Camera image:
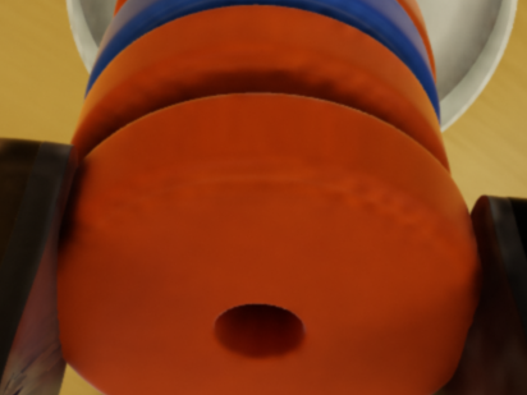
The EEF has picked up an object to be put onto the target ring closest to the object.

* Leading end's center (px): (261, 242)
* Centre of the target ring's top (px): (255, 222)
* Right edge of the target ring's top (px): (452, 229)
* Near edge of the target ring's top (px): (259, 57)
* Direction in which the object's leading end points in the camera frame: [0.05, -0.65, 0.76]
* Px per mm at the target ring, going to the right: 10.5
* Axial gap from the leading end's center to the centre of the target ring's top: 3 mm
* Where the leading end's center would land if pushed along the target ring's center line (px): (261, 221)
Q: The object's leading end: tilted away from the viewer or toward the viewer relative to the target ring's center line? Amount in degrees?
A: Toward, 4°
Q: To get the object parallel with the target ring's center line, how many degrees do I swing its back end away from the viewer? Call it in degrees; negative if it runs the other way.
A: -4
